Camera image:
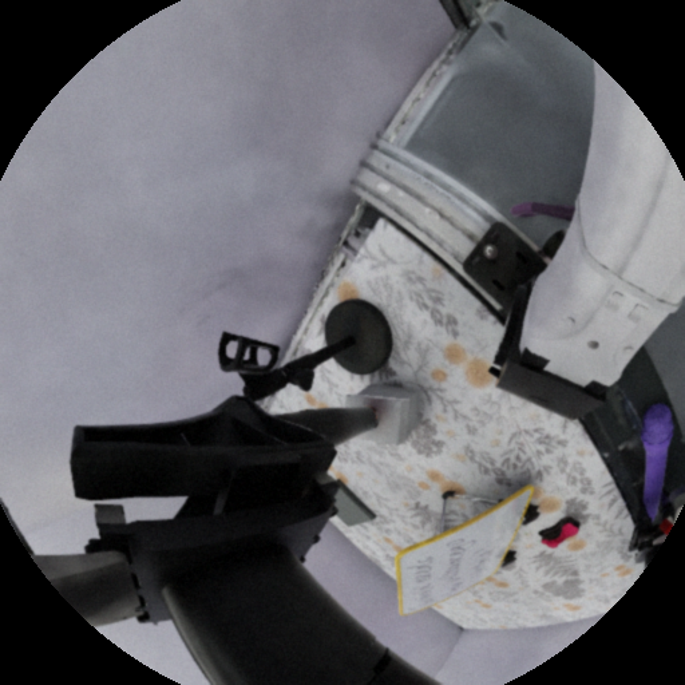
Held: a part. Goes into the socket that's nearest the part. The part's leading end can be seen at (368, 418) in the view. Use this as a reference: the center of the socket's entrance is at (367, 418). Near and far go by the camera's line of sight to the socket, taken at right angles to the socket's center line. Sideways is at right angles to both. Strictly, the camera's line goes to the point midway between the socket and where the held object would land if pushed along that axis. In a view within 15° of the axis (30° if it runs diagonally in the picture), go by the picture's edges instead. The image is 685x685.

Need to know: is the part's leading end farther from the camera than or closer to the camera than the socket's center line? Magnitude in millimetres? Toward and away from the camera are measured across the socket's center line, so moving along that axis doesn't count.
closer, 2 mm
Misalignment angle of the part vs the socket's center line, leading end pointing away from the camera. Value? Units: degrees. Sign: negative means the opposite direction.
-1
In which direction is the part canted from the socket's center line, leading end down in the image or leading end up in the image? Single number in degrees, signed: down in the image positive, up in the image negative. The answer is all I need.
0
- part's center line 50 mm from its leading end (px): (348, 422)
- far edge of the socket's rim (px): (356, 421)
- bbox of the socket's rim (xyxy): [355, 405, 379, 430]
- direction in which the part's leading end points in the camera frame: [0.51, 0.14, 0.85]
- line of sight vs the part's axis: 26°
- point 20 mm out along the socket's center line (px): (360, 420)
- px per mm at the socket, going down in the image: 0.8
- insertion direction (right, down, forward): [0.49, 0.15, 0.86]
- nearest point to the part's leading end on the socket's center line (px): (366, 418)
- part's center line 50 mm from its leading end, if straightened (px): (349, 423)
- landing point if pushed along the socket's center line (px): (368, 417)
